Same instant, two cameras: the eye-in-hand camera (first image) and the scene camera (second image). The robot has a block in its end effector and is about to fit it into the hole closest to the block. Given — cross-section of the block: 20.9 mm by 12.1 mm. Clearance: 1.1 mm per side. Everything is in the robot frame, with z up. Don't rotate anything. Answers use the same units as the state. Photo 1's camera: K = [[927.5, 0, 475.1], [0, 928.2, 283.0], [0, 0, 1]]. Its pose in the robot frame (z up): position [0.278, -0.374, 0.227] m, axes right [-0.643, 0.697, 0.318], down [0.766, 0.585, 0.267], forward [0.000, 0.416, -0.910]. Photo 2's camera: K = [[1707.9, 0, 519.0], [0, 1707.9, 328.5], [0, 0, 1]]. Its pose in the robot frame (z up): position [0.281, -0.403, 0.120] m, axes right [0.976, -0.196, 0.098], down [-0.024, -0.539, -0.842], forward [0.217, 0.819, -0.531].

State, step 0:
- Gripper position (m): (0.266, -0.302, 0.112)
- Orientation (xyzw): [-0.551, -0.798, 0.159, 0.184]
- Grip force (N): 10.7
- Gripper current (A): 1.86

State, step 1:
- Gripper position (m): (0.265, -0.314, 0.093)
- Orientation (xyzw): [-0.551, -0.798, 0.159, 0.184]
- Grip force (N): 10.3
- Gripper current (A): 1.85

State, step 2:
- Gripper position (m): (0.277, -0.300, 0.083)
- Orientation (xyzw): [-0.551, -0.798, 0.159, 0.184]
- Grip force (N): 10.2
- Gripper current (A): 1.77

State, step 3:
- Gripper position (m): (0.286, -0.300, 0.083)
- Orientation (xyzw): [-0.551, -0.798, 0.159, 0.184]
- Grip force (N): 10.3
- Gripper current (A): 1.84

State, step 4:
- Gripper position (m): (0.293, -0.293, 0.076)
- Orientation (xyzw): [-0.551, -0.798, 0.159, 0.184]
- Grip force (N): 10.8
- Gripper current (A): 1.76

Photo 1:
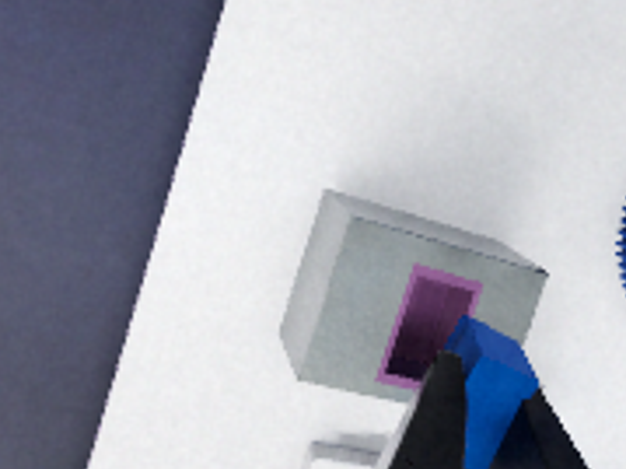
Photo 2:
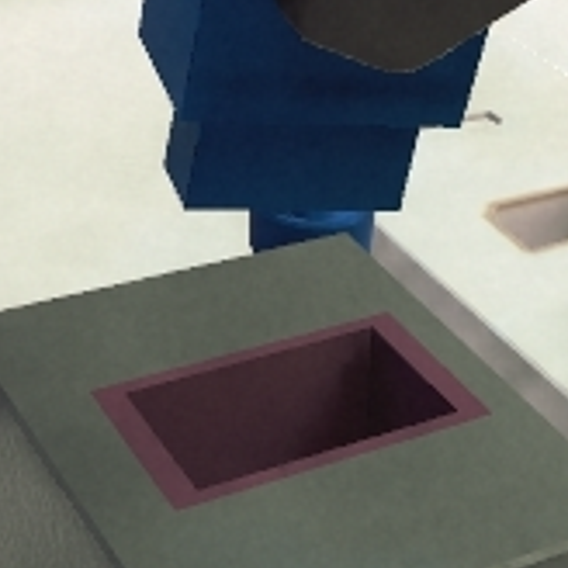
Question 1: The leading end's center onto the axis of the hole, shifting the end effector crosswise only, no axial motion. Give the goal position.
(0.295, -0.292, 0.076)
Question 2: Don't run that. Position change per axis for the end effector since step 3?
(0.007, 0.007, -0.007)
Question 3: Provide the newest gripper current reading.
1.76 A
